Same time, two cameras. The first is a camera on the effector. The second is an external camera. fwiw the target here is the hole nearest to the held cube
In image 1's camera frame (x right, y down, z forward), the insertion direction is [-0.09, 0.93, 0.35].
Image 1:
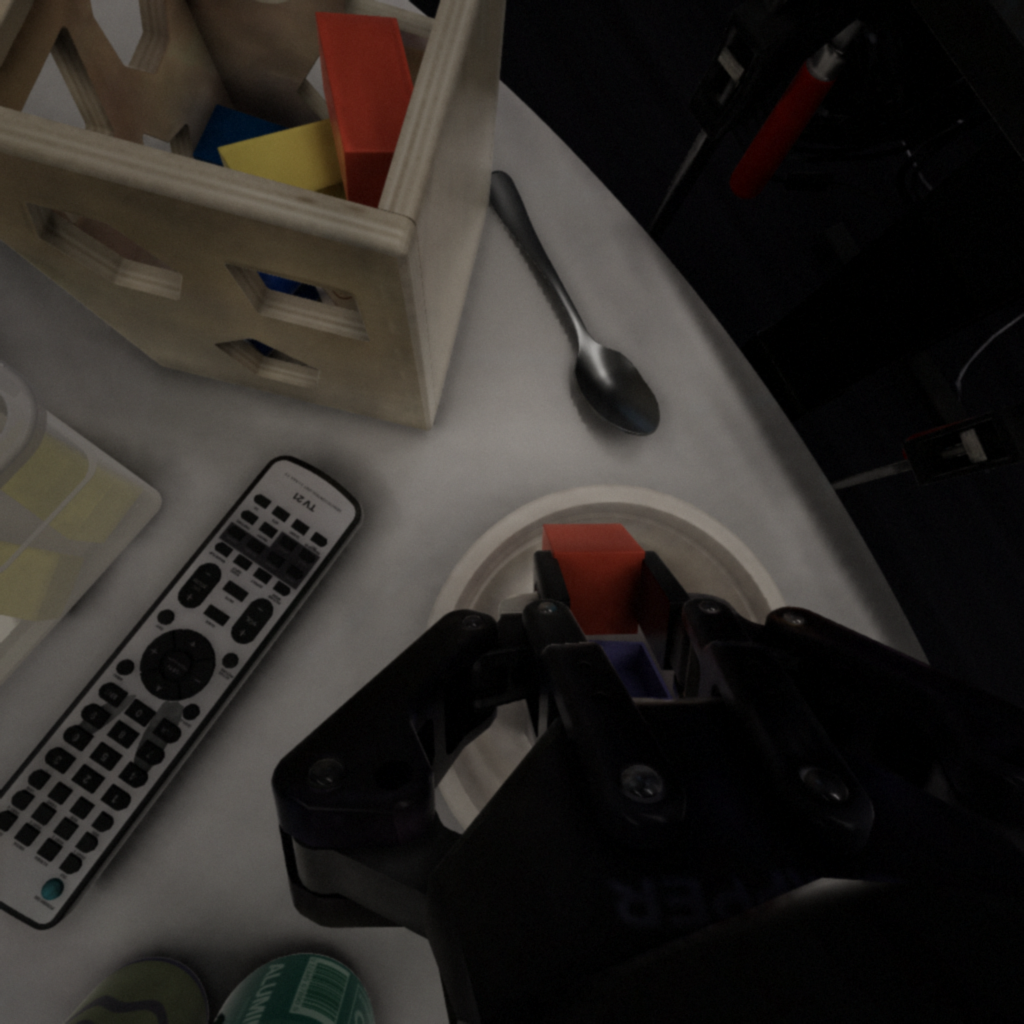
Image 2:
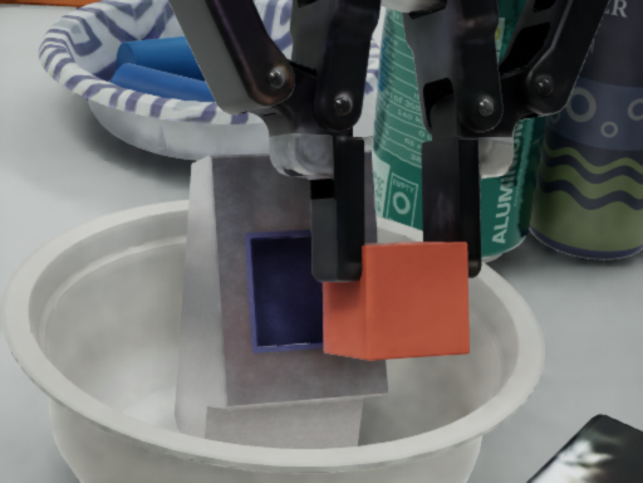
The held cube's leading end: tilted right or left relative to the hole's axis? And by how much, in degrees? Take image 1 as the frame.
Right, 6 degrees
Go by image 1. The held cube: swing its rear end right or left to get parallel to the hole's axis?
Right
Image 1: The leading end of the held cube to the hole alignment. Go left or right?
Right
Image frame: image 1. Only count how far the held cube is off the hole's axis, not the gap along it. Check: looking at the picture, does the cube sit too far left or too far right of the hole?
Too far left
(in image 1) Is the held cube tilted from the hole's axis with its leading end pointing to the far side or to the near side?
Near side
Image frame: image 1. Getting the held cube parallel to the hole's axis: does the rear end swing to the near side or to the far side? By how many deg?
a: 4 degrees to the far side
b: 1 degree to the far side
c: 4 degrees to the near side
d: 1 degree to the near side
c
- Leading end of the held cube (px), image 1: [585, 614]
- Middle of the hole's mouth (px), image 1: [613, 667]
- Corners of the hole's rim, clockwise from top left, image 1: [566, 641], [640, 644], [668, 697], [581, 695]
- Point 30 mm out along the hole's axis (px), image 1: [628, 596]
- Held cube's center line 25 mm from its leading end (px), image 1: [589, 548]
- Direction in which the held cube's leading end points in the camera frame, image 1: [-0.01, 0.96, 0.27]
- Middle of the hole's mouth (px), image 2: [305, 289]
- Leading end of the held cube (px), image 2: [371, 296]
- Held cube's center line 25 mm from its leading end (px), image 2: [411, 302]
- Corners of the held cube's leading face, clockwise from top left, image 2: [321, 244], [419, 241], [420, 347], [323, 353]
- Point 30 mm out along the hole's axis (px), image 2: [338, 285]
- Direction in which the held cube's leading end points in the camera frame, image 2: [-0.38, -0.03, 0.92]
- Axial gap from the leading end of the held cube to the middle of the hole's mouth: 19.8 mm
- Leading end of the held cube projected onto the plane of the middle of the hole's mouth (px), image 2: [348, 298]
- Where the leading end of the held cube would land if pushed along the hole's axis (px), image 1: [577, 660]
